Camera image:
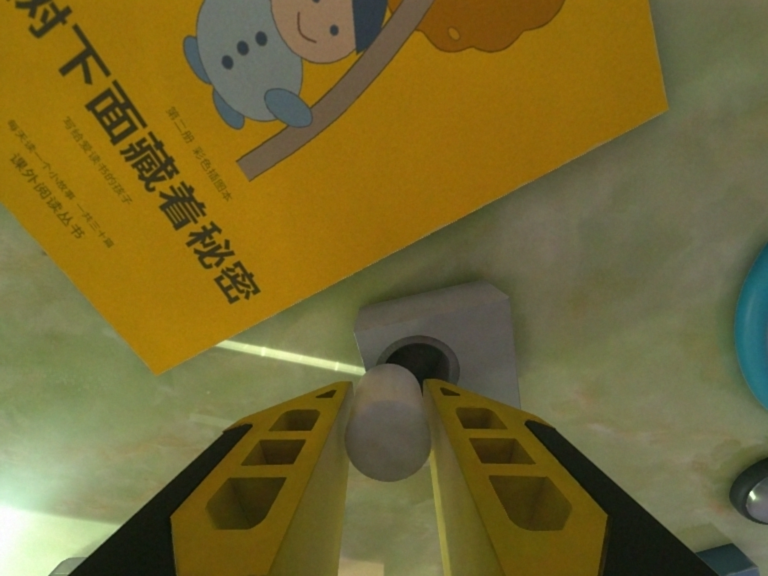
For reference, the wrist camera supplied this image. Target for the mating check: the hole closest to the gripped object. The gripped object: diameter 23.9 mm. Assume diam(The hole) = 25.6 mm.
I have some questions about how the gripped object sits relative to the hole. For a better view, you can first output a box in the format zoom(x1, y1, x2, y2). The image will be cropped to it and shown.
zoom(280, 280, 520, 520)
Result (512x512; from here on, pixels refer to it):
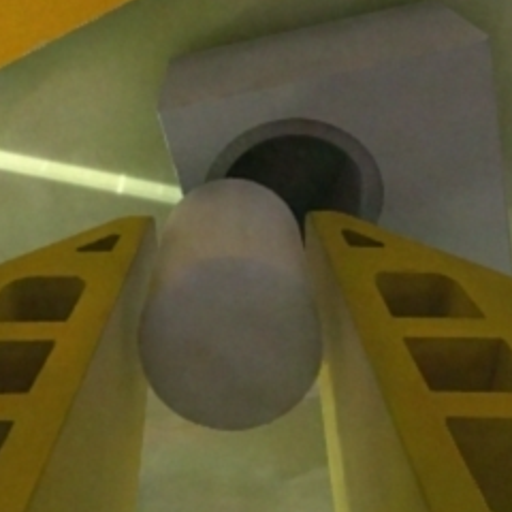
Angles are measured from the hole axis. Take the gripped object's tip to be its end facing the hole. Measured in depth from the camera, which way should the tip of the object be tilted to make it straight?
Toward the camera
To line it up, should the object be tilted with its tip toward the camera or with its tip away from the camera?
Tilt it 13° with its tip toward the camera.
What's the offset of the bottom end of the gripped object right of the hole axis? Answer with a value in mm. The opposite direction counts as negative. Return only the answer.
-11.5
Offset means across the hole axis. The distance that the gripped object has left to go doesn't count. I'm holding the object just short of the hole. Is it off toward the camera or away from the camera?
It's off away from the camera.
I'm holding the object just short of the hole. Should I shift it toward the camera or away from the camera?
I should shift it toward the camera.
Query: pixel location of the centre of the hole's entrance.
[292, 200]
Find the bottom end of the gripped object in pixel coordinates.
[231, 246]
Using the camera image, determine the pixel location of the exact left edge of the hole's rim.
[219, 206]
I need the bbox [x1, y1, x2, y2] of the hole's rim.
[219, 134, 366, 261]
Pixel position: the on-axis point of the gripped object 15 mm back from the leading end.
[230, 296]
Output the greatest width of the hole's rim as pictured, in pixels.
147 px
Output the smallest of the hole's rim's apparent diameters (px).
126 px
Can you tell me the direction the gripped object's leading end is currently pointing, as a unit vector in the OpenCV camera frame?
[0.02, -0.07, 1.00]
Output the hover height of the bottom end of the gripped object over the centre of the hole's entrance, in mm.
3.2 mm
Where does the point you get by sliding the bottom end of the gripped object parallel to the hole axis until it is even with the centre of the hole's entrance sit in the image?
[230, 234]
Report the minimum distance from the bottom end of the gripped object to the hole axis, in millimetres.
12.9 mm
